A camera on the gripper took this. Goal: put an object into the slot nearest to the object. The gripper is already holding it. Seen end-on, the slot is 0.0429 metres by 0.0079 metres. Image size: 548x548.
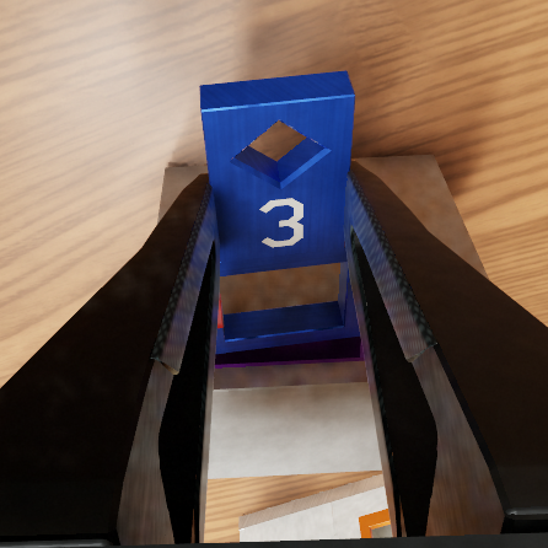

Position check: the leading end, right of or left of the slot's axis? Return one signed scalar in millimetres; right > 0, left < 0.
0.3
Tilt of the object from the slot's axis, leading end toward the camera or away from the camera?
Away
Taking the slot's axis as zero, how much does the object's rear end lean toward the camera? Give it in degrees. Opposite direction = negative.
10
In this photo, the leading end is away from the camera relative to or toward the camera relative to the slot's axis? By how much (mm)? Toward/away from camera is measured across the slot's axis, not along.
Away, 0.5 mm
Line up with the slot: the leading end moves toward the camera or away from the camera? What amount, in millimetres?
Toward, 0.5 mm
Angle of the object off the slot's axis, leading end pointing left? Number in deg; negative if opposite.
0
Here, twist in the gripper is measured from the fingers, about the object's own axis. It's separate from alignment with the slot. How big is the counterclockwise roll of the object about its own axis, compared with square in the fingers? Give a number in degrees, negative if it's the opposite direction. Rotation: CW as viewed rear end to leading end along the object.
5
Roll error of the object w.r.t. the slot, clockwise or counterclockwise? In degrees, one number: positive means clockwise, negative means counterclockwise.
-4
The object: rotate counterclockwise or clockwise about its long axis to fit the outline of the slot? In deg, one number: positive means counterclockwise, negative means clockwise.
-4
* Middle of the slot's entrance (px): (282, 346)
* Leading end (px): (283, 332)
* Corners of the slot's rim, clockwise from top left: (201, 336), (361, 328), (366, 357), (200, 365)
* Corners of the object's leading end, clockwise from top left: (202, 328), (359, 309), (365, 336), (203, 356)
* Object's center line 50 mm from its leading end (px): (279, 212)
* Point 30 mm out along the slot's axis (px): (280, 264)
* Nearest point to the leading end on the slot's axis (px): (282, 334)
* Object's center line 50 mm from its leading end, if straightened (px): (278, 182)
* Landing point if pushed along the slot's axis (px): (283, 344)
